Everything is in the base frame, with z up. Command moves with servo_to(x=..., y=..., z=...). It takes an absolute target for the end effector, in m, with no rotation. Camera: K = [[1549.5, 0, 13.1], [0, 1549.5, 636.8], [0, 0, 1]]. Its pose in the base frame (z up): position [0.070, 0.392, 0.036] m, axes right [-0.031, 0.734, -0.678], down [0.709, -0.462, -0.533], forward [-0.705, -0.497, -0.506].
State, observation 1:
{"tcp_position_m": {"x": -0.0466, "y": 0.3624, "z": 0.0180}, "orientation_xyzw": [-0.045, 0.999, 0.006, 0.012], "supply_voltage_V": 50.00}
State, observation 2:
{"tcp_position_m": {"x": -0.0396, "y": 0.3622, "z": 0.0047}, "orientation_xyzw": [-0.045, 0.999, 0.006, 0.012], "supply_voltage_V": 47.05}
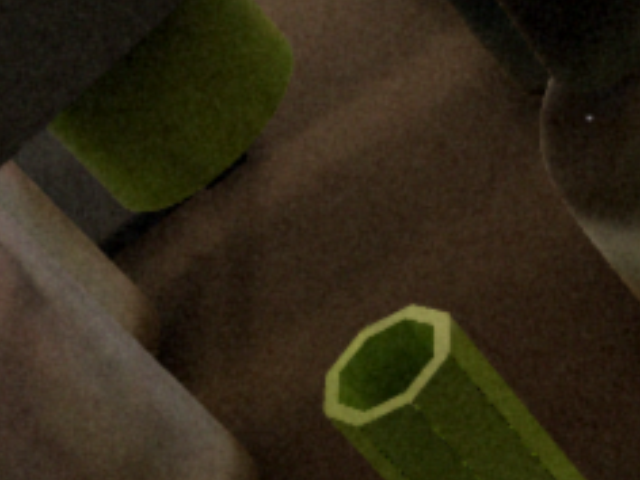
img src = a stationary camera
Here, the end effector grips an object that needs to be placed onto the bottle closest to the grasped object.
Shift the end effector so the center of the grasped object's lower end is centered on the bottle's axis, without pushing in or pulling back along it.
servo_to(x=-0.0394, y=0.3604, z=0.0047)
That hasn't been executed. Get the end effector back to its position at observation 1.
servo_to(x=-0.0466, y=0.3624, z=0.0180)
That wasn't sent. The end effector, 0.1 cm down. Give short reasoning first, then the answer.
Now at {"x": -0.0396, "y": 0.3622, "z": 0.0047}
Move by {"x": 0.0000, "y": 0.0000, "z": -0.0010}
x: -0.0396 + 0.0000 = -0.0396
y: 0.3622 + 0.0000 = 0.3622
z: 0.0047 - 0.0010 = 0.0037
Answer: servo_to(x=-0.0396, y=0.3622, z=0.0037)
